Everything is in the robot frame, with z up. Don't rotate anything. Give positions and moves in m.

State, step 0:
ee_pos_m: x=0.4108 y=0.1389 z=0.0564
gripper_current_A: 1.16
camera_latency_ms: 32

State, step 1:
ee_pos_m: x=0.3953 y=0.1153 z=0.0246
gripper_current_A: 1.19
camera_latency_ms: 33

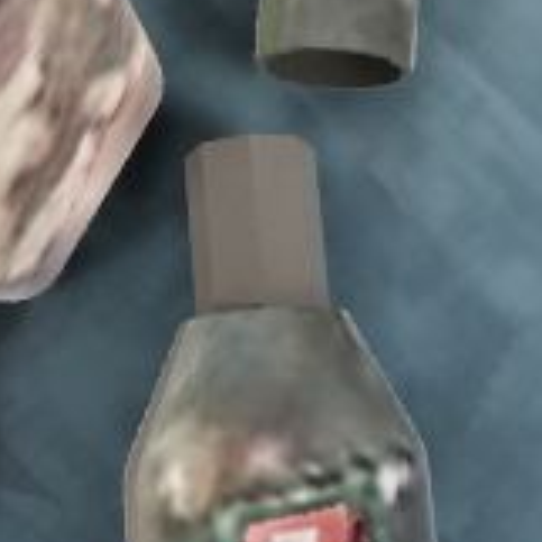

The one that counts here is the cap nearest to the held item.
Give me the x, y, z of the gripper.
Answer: x=0.3953 y=0.1153 z=0.0246

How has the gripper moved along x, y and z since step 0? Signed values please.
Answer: x=-0.0155 y=-0.0236 z=-0.0318

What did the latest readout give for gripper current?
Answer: 1.19 A
